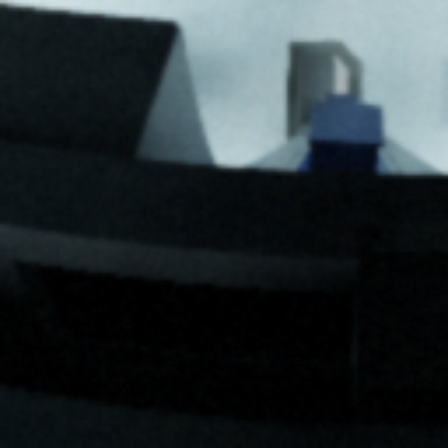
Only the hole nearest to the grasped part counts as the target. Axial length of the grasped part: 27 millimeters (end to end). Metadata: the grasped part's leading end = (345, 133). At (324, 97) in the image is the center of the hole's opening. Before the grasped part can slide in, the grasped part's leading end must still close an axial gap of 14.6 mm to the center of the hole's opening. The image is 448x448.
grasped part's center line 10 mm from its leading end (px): (344, 155)
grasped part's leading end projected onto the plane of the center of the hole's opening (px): (326, 113)
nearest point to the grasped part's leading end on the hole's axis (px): (342, 116)
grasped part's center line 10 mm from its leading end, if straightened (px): (359, 149)

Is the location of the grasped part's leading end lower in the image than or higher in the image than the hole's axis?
lower

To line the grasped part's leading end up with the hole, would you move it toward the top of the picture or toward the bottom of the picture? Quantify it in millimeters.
up, 4 mm

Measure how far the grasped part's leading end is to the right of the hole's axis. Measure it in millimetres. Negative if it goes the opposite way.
0

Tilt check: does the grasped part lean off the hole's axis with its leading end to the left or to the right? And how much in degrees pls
right, 15 degrees
